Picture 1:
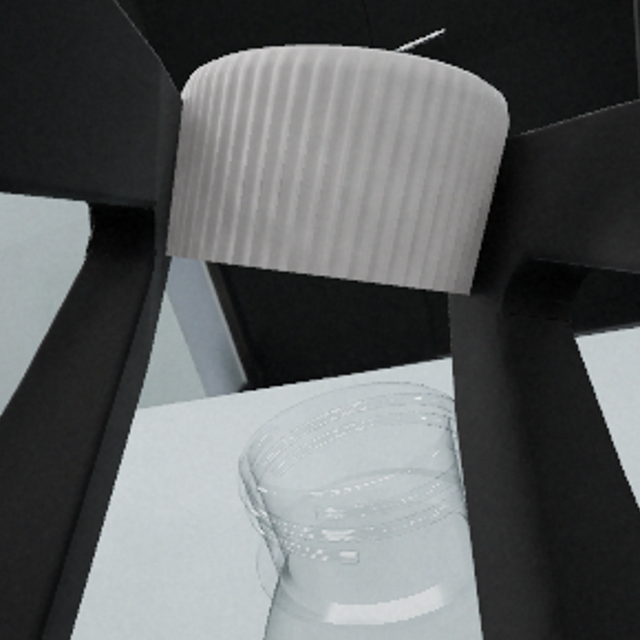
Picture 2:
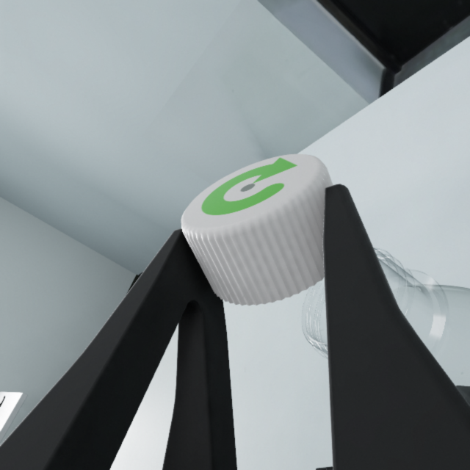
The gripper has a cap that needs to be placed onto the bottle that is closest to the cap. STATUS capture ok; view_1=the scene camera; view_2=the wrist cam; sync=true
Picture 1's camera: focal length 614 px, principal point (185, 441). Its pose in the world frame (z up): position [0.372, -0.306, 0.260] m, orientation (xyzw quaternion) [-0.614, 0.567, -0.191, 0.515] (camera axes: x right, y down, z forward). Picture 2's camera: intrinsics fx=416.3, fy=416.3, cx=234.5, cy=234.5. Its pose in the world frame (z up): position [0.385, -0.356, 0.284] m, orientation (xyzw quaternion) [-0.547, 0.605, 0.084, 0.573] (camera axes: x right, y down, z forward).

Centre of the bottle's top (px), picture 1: (342, 431)
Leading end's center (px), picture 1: (309, 274)
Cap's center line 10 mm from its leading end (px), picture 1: (327, 172)
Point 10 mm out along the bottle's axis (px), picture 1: (321, 359)
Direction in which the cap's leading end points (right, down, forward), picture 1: [-0.12, 0.95, 0.28]
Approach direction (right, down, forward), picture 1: [0.35, 0.85, 0.40]
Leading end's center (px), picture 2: (278, 256)
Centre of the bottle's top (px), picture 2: (340, 294)
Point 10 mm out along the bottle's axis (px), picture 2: (309, 273)
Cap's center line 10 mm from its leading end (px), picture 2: (261, 217)
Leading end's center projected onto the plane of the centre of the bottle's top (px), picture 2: (345, 301)
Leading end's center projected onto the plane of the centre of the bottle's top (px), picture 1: (356, 439)
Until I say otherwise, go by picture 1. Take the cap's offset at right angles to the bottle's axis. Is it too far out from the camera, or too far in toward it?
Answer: Too far in toward the camera, 2.8 mm.
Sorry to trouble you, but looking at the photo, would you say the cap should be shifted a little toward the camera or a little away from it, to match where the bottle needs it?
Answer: away
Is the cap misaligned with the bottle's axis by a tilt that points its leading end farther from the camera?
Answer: No
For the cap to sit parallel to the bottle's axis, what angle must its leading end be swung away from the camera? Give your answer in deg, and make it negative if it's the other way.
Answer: +13
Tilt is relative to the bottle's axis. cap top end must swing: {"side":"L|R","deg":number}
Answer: {"side":"L","deg":26}
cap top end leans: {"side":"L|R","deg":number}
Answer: {"side":"R","deg":26}
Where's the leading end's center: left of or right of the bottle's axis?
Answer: Right
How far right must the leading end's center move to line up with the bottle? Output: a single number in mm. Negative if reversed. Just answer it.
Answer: -1.3
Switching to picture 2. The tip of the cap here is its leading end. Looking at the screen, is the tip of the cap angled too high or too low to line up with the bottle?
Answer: Too low
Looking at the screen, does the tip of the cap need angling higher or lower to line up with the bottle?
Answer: Higher
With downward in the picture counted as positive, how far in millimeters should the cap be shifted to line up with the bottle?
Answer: -0.7 mm
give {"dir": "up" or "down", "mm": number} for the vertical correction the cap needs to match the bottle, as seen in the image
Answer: {"dir": "up", "mm": 0.7}
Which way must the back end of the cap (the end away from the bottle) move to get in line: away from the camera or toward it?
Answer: Away from the camera
